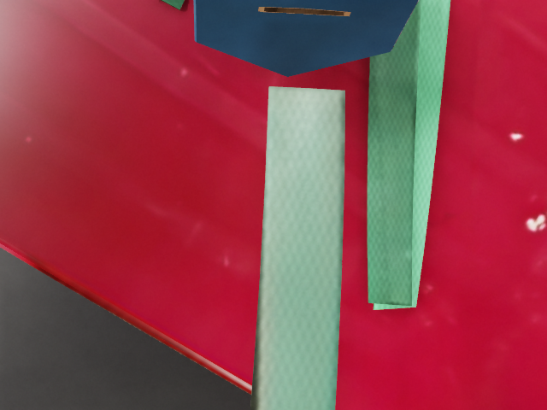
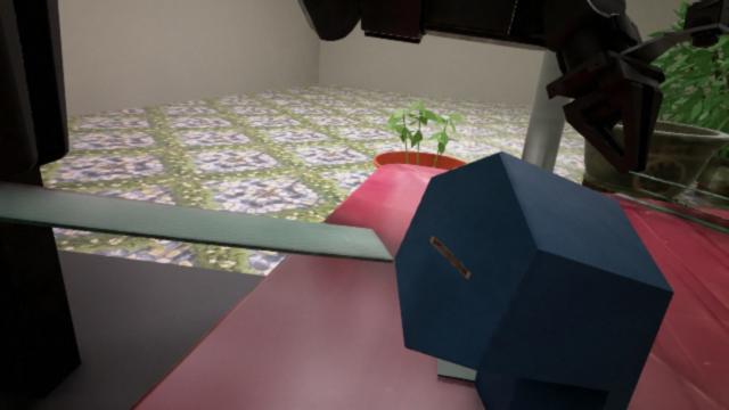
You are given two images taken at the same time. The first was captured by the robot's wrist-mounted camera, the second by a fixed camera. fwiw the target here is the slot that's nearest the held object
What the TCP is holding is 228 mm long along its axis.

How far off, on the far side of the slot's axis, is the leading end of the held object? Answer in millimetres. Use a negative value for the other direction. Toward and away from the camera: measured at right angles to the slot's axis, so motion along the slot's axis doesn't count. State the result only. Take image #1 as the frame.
1.7

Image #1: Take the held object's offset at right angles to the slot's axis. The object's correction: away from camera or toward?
Toward the camera.

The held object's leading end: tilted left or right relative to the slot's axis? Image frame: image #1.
right

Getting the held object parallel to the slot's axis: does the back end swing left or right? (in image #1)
right

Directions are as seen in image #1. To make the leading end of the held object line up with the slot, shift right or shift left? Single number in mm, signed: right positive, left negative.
0.1

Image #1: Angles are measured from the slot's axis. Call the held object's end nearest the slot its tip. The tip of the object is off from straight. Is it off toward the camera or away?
toward

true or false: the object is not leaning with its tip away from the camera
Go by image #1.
true
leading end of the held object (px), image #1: (307, 86)
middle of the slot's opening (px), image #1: (304, 11)
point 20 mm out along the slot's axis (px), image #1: (308, 94)
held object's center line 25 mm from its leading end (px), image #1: (299, 205)
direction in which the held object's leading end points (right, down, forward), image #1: [0.08, -0.98, 0.17]
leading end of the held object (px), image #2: (384, 245)
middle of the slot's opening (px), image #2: (448, 255)
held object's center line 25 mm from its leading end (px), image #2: (271, 230)
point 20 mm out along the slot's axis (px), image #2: (375, 234)
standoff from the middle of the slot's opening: 17.1 mm
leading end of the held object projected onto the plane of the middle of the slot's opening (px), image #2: (446, 261)
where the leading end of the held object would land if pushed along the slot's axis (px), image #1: (304, 16)

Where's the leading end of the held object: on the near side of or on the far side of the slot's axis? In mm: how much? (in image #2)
0.4 mm to the far side
